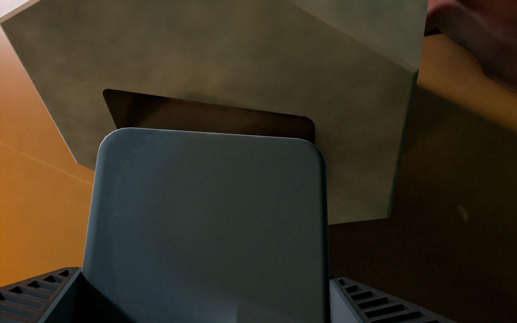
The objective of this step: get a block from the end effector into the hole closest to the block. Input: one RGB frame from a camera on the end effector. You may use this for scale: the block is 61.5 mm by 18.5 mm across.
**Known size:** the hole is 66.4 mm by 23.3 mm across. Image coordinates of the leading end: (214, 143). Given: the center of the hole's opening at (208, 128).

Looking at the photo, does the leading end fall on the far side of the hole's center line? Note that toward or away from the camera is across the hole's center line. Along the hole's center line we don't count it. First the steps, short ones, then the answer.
Leading end at (214, 143), hole at (208, 128)
Gap along the axis ≈ 10.5 mm
Pushed straight in, it lands at (225, 116)
Its miss has a component of 17.0 px to the near side
Scale that way ≈ 1.99 px/mm
Offset = 17.0 / 1.99 = 8.5 mm
So: No
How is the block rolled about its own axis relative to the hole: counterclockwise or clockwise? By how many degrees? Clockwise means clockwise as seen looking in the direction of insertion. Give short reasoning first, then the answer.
Across its leading end, its midline runs from (116, 137) to (309, 149)
Matched to the hole, that would run from (121, 146) to (311, 140)
So it's rolled about 13° clockwise
So: Clockwise, 13 degrees
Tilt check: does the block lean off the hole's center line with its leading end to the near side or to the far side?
Near side
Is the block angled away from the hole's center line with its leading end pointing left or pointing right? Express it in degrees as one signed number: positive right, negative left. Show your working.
Leading end at (214, 143)
30 mm back along its center line: (209, 246)
If it were straight, that would be at (179, 233)
The difference has a component of 32.9 px right
At about 3.85 px/mm, that's 32.9 / 3.85 = 8.5 mm
Its tail end leans asin(8.5 / 30) = 16° that way, so its leading end points left
So: -16
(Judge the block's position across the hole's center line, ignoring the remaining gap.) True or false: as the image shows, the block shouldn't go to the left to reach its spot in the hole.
False
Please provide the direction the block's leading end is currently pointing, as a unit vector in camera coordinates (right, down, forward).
[0.02, -0.92, 0.39]
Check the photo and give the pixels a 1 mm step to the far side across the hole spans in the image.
1.9
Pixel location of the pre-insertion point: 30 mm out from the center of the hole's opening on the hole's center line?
(175, 209)
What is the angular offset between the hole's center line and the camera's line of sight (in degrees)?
54 degrees
